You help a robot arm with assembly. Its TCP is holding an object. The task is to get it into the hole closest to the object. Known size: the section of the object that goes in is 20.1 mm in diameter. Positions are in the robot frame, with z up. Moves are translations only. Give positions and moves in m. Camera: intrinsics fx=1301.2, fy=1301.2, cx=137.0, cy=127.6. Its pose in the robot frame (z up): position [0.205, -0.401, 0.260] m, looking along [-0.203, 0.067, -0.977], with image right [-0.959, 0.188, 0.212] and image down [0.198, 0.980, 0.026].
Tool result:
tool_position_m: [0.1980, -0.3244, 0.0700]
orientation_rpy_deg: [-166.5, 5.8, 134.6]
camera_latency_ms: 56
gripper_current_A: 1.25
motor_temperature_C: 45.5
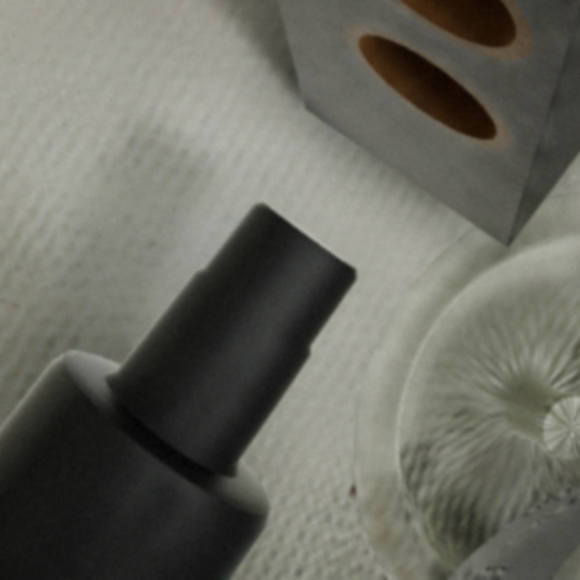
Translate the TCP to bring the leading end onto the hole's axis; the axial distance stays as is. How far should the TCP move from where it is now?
[0.0015, -0.0019, 0.0081]
